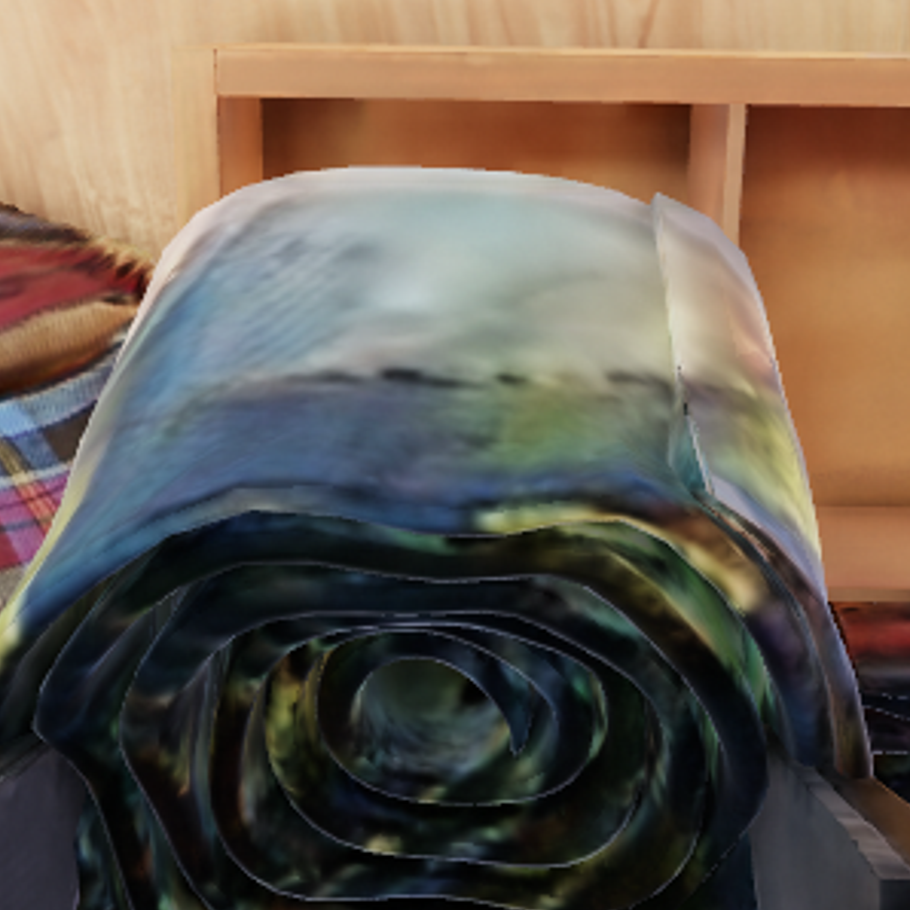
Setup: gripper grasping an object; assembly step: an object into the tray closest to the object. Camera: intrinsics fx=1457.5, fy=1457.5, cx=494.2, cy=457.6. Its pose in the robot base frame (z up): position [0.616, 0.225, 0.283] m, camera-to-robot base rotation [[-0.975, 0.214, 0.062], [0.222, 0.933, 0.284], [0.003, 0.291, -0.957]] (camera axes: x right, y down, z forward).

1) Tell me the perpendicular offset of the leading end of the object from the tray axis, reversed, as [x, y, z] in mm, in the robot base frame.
[-1.1, 0.2, 0.0]
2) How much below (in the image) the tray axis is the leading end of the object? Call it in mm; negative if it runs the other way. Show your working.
Leading end at [457, 448], tray at [471, 352]
Gap along the axis ≈ 55.0 mm
Pushed straight in, it lands at [464, 353]
Its miss has a component of 0.3 px down in the image
Scale that way ≈ 5.94 px/mm
Offset = 0.3 / 5.94 = 0.1 mm
So: 0.1
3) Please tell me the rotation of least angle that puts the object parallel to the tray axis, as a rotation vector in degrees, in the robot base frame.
[19, -6, 0]
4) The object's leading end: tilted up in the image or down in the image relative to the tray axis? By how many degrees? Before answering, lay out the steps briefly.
Leading end at [457, 448]
50 mm back along its center line: [434, 742]
If it were straight, that would be at [445, 596]
The difference has a component of 159.7 px down in the image
At about 9.29 px/mm, that's 159.7 / 9.29 = 17.2 mm
Its rear end leans asin(17.2 / 50) = 20° that way, so its leading end points up in the image
So: up, 20°
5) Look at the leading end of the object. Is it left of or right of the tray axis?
left
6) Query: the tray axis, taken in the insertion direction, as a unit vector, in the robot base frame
[0.00, 0.00, -1.00]
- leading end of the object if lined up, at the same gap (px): [465, 447]
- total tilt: 20°
